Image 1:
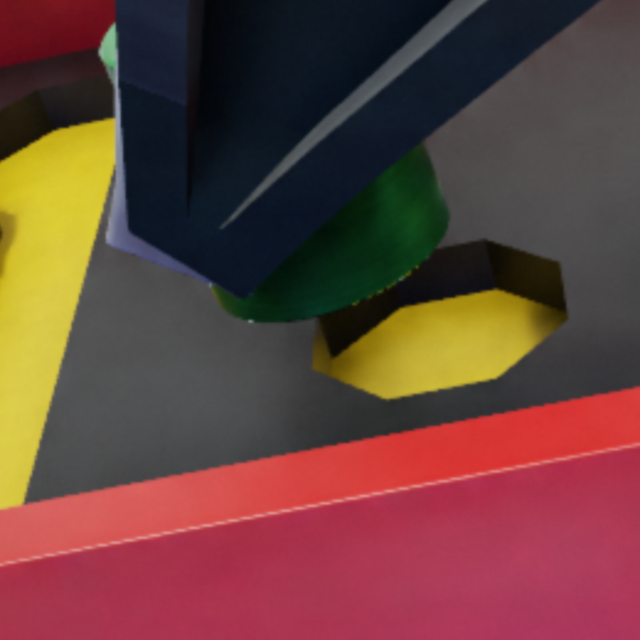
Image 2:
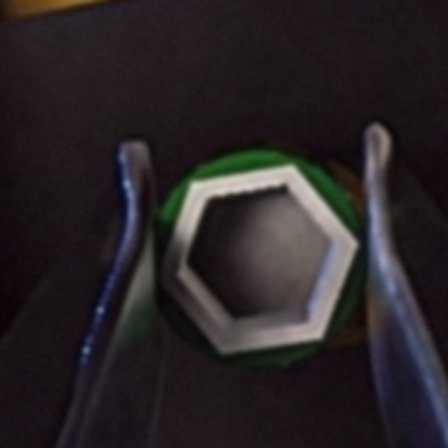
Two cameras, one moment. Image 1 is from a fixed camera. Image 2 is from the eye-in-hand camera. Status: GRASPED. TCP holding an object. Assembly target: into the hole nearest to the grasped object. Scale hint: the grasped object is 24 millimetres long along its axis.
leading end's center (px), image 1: [333, 253]
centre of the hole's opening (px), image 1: [438, 315]
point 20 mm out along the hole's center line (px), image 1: [388, 125]
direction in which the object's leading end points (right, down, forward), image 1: [0.29, 0.76, 0.58]
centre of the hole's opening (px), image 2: [312, 259]
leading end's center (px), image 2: [263, 232]
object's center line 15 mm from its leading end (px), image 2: [260, 249]
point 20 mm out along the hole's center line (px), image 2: [309, 304]
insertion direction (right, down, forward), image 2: [0.19, -0.12, 0.97]
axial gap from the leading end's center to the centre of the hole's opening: 11 mm
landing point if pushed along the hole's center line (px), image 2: [268, 212]
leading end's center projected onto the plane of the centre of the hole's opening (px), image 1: [364, 356]
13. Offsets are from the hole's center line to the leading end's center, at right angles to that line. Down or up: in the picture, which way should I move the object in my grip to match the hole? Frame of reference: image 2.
down
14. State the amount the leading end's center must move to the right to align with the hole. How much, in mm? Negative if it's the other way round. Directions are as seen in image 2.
6
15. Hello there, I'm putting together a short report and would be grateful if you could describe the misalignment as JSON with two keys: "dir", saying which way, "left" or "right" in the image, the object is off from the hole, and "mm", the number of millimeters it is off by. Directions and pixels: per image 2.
{"dir": "left", "mm": 6}
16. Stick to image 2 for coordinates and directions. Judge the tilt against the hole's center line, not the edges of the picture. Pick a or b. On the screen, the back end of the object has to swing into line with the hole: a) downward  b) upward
a
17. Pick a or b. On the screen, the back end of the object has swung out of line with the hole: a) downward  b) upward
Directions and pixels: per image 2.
b
